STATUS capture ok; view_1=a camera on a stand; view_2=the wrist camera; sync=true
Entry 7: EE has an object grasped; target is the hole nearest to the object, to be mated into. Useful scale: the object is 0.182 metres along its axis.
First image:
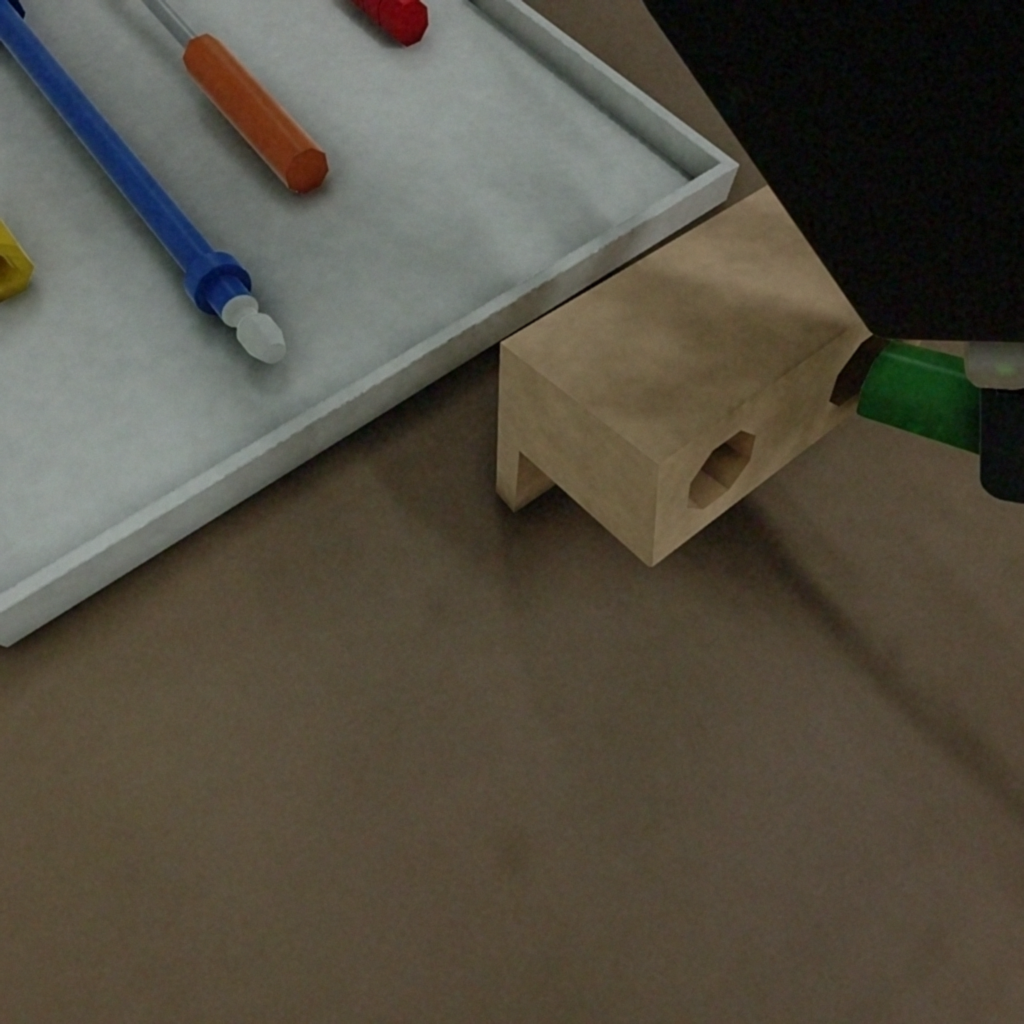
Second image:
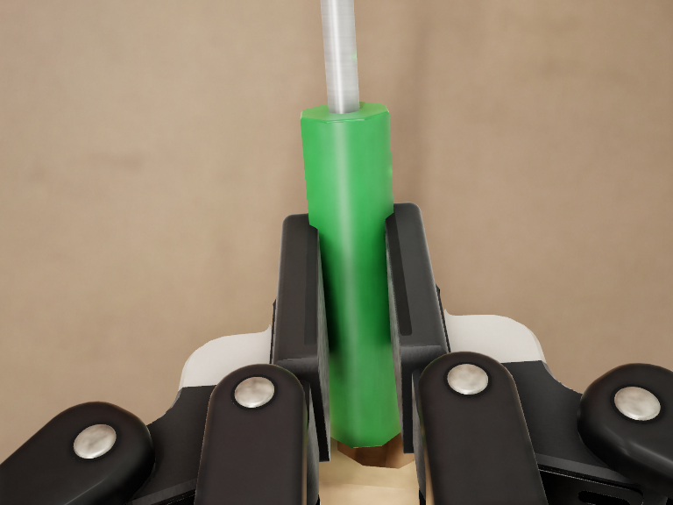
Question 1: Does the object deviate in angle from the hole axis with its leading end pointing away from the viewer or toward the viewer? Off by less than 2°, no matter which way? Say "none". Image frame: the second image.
away
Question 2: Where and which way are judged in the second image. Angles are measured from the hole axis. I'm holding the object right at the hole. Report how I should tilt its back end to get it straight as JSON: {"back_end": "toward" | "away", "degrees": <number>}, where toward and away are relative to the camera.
{"back_end": "away", "degrees": 8}
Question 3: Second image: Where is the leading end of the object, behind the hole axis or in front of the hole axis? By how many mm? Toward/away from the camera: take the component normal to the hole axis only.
behind, 2.7 mm
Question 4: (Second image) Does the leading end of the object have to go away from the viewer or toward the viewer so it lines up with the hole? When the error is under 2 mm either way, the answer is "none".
toward
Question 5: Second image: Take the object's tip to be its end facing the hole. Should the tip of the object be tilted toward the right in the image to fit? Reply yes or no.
no
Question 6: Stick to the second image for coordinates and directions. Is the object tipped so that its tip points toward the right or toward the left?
Its tip points toward the right.
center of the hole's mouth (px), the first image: (861,367)
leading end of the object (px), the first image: (875,379)
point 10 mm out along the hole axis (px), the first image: (911,395)
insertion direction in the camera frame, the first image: [-0.60, -0.59, 0.54]
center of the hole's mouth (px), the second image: (377,445)
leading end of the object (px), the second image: (364,425)
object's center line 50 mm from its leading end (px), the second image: (348,171)
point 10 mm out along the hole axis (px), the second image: (384,396)
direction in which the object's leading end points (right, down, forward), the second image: [0.07, 0.92, 0.38]
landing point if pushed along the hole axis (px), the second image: (363,435)
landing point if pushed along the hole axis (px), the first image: (865,373)
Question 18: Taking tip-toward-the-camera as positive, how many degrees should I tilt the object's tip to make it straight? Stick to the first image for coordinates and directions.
-3 degrees
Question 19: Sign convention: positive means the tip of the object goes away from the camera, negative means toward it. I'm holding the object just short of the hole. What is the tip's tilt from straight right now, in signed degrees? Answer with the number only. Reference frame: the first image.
-3
